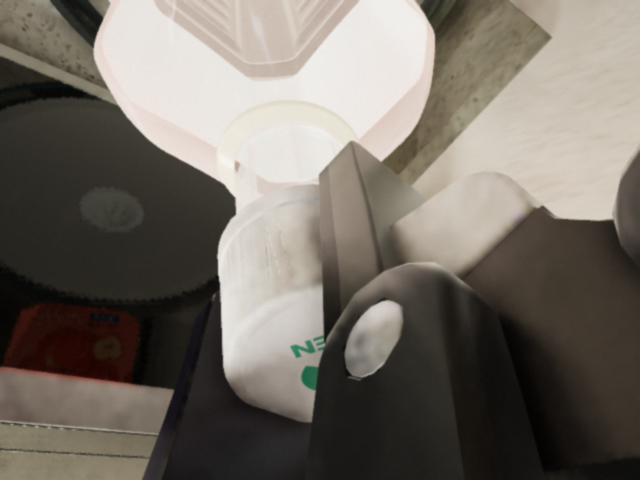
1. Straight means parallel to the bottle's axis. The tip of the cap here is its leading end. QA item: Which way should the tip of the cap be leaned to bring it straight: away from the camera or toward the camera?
The tip should be leaned 9° toward the camera.
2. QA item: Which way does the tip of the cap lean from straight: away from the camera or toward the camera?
The tip leans 9° away from the camera.
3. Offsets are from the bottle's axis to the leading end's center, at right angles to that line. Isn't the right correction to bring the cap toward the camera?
No
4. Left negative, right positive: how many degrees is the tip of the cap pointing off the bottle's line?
-2°
